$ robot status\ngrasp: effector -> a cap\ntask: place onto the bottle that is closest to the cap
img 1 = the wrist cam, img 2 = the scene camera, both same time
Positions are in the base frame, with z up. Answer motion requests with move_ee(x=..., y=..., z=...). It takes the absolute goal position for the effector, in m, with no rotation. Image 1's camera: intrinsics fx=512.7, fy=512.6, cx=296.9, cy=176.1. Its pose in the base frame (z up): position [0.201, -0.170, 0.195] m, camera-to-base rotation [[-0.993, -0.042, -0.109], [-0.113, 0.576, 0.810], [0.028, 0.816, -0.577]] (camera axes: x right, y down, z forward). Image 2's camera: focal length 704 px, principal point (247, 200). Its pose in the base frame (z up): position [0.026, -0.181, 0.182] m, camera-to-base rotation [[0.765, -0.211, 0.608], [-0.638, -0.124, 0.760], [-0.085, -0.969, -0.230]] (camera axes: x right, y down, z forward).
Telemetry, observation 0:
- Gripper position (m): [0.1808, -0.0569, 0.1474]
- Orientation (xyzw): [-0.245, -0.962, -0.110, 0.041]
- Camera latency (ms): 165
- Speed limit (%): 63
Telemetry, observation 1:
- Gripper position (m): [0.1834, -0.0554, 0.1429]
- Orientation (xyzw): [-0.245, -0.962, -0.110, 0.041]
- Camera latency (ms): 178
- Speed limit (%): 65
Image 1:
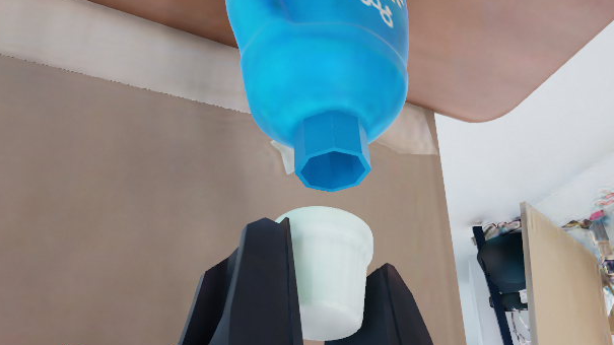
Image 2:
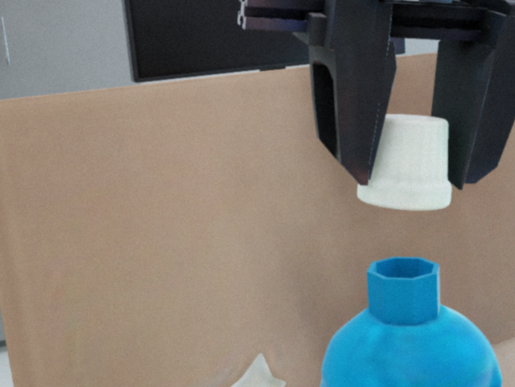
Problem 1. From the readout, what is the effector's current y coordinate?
-0.0554 m
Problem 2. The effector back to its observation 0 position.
move_ee(x=0.1808, y=-0.0569, z=0.1474)
